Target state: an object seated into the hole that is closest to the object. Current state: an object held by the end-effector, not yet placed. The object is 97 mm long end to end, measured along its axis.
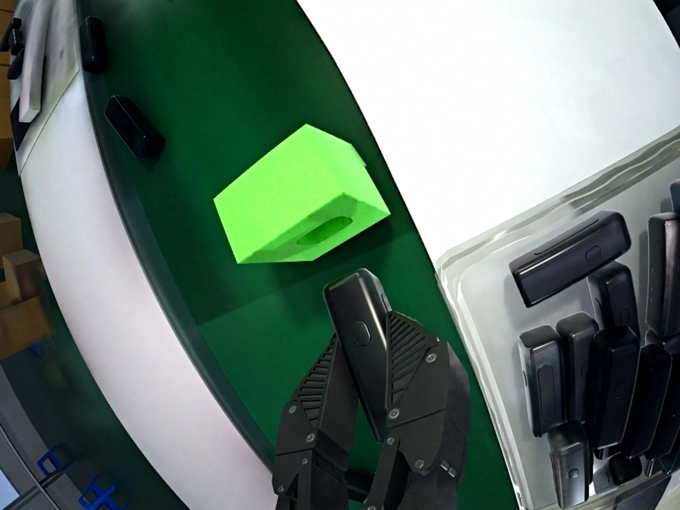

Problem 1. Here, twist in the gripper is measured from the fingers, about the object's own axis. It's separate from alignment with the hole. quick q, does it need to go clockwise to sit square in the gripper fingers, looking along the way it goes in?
no
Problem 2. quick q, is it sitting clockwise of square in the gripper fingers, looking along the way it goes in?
yes
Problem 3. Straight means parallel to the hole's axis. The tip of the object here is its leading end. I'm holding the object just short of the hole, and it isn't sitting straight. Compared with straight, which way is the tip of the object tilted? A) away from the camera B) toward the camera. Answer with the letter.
A
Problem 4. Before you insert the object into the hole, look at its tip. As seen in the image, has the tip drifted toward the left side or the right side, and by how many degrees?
The right side, 5 degrees
